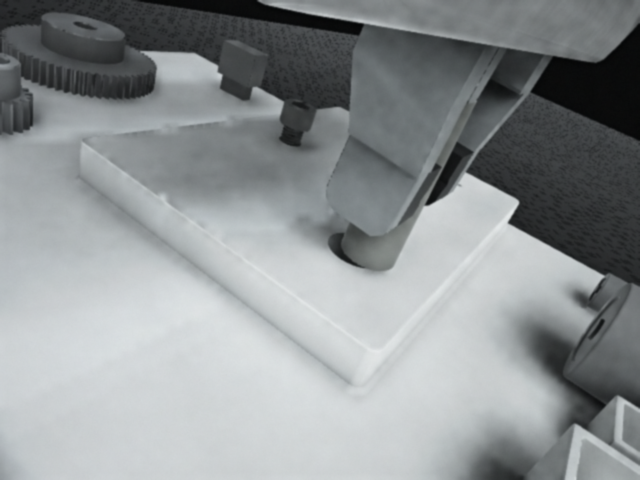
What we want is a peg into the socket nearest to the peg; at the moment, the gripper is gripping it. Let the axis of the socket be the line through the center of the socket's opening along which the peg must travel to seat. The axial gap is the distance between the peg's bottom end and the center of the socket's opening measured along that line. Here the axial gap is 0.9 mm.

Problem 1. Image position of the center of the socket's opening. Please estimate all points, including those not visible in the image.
[356, 249]
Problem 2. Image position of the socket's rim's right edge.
[383, 261]
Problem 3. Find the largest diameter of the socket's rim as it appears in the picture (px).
59
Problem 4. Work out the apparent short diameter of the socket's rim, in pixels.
29
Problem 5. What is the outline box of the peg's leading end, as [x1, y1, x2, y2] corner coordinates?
[340, 237, 394, 272]
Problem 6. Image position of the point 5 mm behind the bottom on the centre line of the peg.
[374, 239]
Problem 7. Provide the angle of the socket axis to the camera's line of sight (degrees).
61
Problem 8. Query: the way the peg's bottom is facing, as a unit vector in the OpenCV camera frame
[-0.32, 0.81, 0.50]
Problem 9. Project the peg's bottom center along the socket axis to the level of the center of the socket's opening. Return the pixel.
[366, 256]
